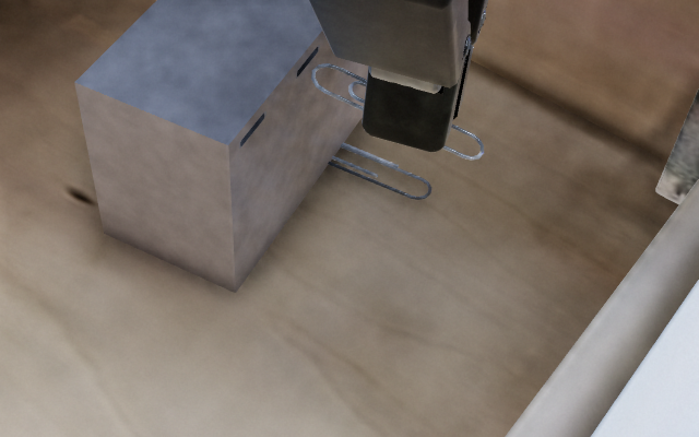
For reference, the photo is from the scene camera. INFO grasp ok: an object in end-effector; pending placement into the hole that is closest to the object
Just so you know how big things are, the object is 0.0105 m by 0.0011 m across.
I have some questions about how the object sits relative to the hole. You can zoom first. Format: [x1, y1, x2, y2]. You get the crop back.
[270, 10, 390, 130]
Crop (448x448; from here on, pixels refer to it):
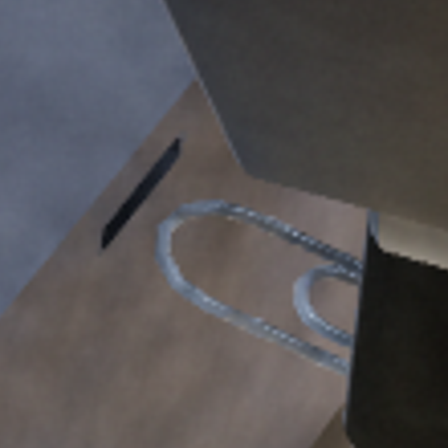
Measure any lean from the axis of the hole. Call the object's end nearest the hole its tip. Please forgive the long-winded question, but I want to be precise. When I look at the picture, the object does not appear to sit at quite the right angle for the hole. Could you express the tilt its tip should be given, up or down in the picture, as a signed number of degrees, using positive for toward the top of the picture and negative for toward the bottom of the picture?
-4°
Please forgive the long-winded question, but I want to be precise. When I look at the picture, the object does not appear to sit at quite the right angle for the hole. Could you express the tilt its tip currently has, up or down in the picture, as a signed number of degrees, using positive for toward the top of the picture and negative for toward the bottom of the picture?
+4°
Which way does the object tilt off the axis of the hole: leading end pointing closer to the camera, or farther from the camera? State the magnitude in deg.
closer, 16 degrees
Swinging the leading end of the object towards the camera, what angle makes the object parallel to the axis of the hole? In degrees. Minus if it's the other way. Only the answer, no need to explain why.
-16
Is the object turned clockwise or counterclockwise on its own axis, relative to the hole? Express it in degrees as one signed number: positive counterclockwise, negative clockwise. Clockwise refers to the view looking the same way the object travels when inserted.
-1
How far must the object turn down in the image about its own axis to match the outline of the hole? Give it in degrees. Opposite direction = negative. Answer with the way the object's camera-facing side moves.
1
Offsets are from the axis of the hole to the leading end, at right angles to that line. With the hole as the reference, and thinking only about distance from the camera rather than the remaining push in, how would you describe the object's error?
Further from the camera than the target
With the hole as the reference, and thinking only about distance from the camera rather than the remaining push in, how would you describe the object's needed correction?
Closer to the camera
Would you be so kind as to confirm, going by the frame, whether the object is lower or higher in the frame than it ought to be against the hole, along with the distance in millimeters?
Lower, 1.7 mm
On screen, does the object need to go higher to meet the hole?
Yes
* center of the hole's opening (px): [141, 192]
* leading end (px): [158, 226]
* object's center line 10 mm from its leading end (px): [289, 287]
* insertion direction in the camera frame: [-0.89, -0.37, 0.25]
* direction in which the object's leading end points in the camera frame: [-0.91, -0.42, -0.03]
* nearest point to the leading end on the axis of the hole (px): [160, 199]
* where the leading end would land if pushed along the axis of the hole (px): [139, 218]
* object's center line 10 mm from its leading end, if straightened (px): [287, 275]
